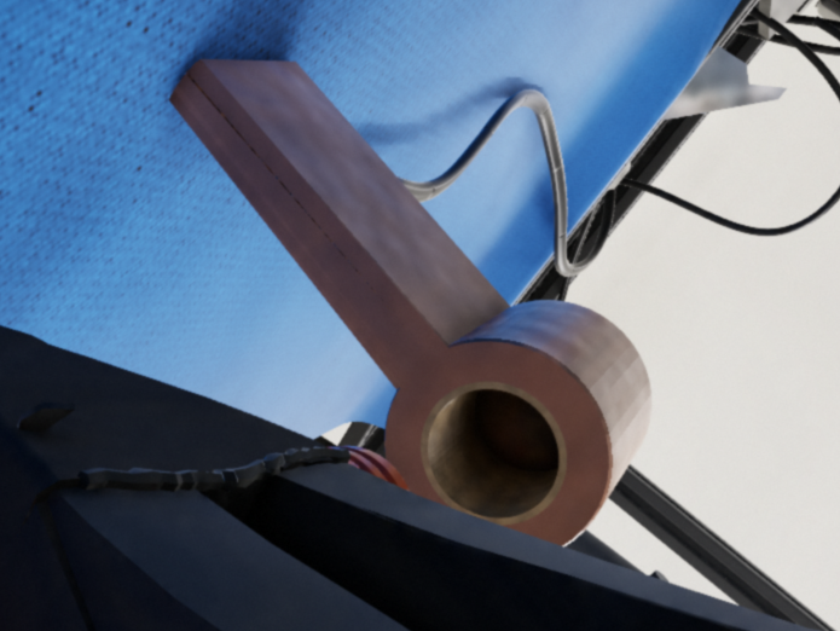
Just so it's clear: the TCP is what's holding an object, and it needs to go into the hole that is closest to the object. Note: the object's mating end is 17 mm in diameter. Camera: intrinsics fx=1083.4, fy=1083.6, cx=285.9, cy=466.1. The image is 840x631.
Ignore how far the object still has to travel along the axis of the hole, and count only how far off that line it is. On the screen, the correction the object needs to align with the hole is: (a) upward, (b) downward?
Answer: (b) downward
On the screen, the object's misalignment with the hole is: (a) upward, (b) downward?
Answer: (a) upward
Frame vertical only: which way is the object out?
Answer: Toward the top
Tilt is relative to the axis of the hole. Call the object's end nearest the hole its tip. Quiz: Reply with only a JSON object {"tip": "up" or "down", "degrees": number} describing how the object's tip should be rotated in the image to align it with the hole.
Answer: {"tip": "up", "degrees": 14}
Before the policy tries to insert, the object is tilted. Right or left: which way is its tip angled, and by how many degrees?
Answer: Right, 5 degrees
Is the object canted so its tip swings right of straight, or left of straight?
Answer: Right
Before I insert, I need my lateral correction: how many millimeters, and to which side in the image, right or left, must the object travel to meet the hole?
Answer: 6.4 mm, right
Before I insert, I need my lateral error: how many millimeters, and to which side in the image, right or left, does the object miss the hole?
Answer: 6.4 mm, left
